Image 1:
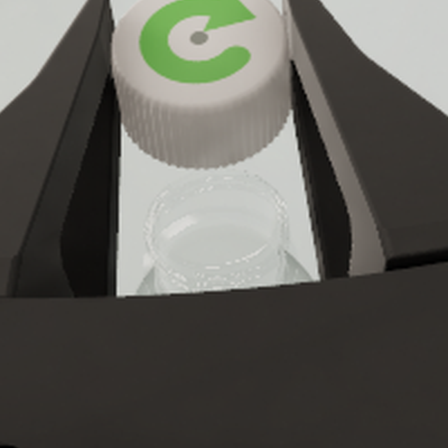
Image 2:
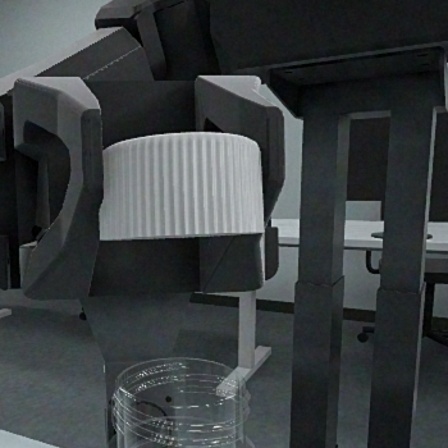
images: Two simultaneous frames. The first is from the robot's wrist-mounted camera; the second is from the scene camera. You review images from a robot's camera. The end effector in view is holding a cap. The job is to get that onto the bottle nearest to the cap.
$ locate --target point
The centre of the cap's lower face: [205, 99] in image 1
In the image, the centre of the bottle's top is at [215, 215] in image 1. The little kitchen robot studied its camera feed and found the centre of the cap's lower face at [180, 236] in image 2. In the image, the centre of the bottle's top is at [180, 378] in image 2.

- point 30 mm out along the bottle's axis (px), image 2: [178, 237]
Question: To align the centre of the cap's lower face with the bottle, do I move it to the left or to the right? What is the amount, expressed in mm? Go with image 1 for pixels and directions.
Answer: 0.2 mm left
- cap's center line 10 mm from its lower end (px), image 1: [201, 64]
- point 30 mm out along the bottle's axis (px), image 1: [205, 111]
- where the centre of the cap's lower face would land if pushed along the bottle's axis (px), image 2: [181, 383]
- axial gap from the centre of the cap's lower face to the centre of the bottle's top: 30.5 mm
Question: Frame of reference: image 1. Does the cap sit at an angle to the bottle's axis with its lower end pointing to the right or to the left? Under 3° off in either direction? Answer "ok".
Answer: ok
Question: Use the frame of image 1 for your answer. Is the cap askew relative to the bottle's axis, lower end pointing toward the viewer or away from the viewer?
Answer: away
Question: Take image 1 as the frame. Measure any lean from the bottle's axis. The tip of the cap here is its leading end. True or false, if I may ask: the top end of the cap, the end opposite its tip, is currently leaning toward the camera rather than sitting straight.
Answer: True
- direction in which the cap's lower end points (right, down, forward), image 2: [0.04, 1.00, 0.04]
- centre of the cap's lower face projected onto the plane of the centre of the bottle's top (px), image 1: [215, 205]
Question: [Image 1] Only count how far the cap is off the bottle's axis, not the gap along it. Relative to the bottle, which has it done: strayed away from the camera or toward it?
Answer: away
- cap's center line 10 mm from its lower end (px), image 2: [178, 184]
